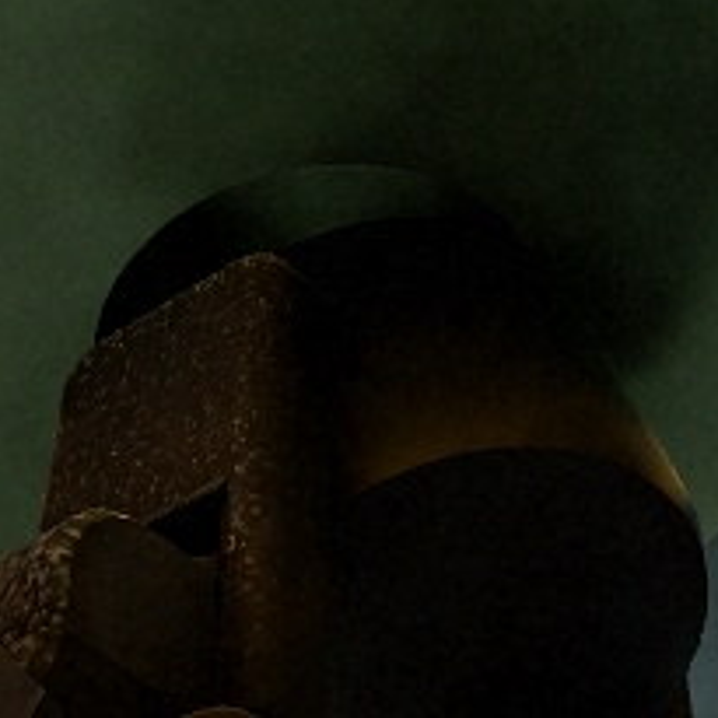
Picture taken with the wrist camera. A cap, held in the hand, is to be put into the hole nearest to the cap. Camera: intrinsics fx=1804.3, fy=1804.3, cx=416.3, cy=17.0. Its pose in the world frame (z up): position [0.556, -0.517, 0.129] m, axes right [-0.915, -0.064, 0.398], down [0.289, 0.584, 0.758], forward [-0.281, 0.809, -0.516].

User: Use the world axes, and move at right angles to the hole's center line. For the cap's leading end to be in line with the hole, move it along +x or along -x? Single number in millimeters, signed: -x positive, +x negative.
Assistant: -3.2
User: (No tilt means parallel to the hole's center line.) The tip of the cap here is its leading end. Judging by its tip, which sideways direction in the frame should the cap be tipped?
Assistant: Right
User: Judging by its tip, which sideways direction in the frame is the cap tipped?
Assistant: Left
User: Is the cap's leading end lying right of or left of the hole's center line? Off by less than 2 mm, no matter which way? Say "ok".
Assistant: right
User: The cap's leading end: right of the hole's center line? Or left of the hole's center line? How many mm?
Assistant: right, 3.3 mm
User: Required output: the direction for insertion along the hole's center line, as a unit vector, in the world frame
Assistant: [-0.25, 0.41, -0.88]
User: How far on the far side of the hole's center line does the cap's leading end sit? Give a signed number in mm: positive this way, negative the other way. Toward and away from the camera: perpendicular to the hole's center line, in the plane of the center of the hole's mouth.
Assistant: 3.6
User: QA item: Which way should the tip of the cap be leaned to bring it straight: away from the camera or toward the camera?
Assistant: The tip should be leaned 4° toward the camera.
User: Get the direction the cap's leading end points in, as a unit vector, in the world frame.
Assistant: [-0.13, 0.48, -0.87]
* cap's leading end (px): [377, 410]
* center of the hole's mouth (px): [327, 355]
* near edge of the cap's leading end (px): [344, 221]
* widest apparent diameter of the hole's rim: 461 px
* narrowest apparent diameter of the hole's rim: 354 px
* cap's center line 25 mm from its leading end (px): [463, 625]
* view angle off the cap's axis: 40 degrees
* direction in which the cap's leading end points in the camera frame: [-0.26, -0.41, 0.87]
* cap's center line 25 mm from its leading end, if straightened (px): [422, 653]
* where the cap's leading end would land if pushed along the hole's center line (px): [371, 380]
